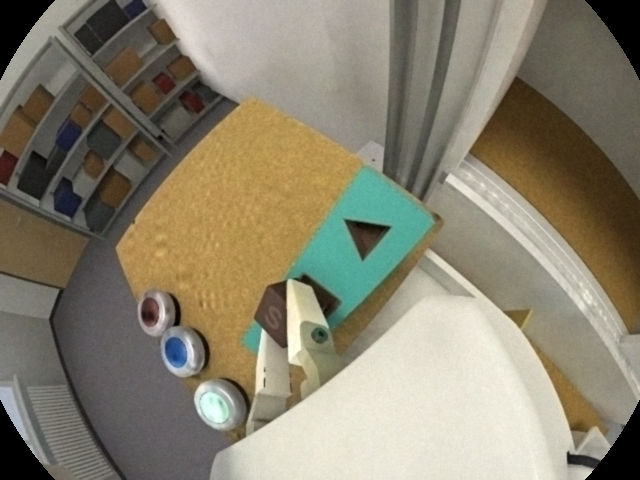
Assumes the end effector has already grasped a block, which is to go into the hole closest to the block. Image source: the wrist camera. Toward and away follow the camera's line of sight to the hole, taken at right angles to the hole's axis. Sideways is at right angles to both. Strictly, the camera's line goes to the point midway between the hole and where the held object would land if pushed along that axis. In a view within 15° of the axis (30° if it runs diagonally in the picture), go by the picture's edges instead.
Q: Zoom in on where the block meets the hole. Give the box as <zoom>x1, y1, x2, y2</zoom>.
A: <zoom>250, 230, 380, 360</zoom>
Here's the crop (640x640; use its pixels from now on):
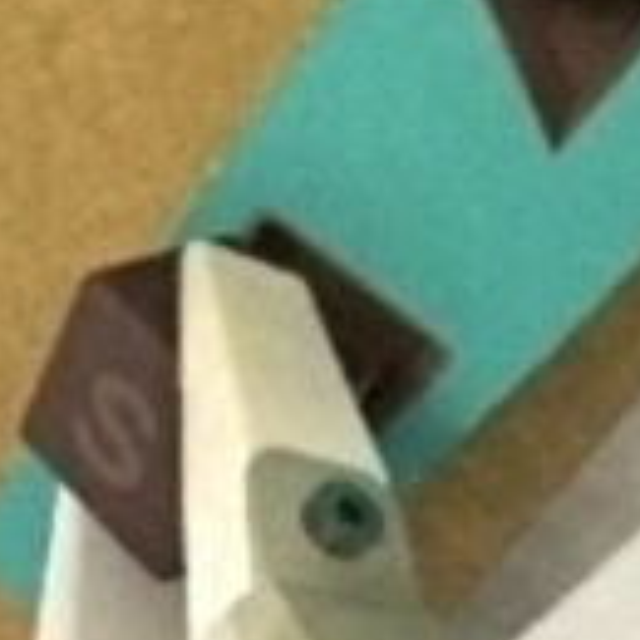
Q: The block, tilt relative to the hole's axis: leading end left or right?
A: right
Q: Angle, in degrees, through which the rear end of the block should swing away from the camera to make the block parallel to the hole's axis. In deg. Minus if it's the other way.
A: 6
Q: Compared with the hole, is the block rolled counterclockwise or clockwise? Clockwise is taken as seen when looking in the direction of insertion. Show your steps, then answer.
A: Across its leading end, its midline runs from (192, 307) to (340, 441)
Matched to the hole, that would run from (200, 294) to (331, 452)
So it's rolled about 10° counterclockwise
Final answer: counterclockwise
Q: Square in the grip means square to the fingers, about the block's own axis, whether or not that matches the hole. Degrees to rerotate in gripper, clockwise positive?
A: +7°
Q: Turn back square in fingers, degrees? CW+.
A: +7°
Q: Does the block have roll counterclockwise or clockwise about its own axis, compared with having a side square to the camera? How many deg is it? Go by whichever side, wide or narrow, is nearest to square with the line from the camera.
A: 30 deg counterclockwise
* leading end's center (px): (264, 372)
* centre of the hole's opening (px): (299, 353)
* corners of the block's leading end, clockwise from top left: (232, 227), (390, 362), (295, 511), (155, 379)
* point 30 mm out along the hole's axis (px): (218, 469)
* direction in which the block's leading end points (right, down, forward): [0.54, -0.05, 0.84]
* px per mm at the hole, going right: 6.5
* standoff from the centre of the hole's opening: 7.6 mm
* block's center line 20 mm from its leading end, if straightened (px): (208, 451)
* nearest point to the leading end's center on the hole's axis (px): (280, 380)
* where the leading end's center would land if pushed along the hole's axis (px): (283, 346)
